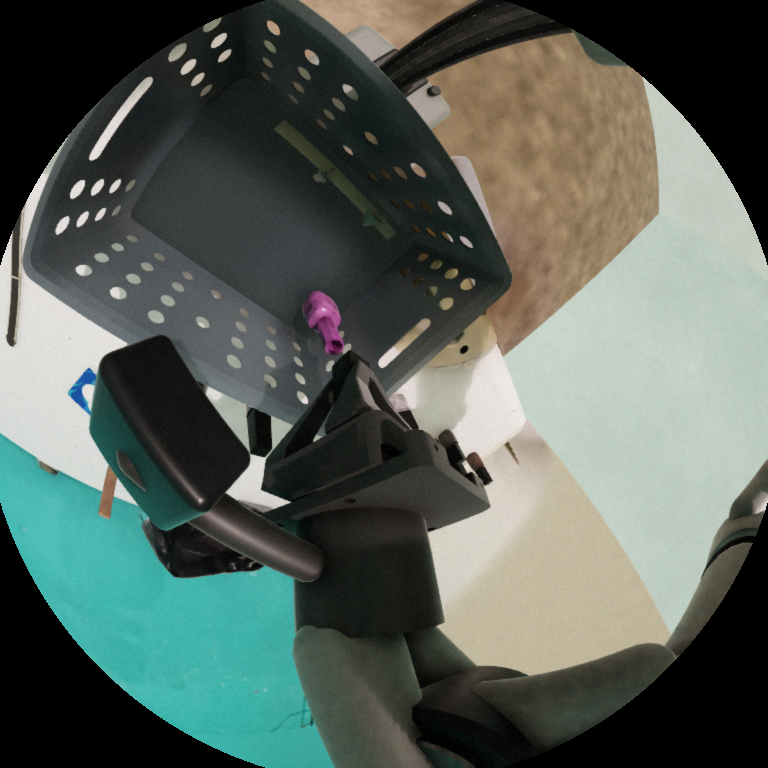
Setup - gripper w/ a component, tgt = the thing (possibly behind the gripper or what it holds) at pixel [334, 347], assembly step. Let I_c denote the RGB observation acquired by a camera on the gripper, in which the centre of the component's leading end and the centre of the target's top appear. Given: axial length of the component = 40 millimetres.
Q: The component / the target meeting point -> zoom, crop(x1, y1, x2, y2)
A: crop(300, 320, 400, 420)
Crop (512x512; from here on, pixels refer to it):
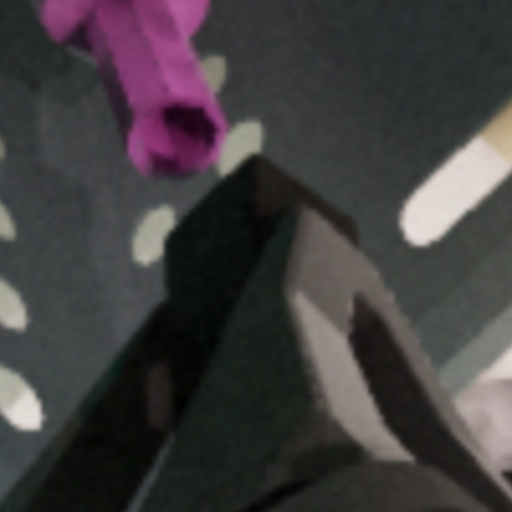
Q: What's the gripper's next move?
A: Tilt the component's rear end 13° to the right and 4° away from the viewer, pivoting on its leading end. Shift the component 6 mm to the left and 6 mm toward the viewer. Then push it straight on.
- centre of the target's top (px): (177,138)
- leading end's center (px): (261,234)
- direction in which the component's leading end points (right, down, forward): [-0.11, -0.66, 0.75]
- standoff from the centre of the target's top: 20 mm
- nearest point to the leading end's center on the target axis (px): (210,220)
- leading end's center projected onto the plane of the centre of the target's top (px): (225,152)
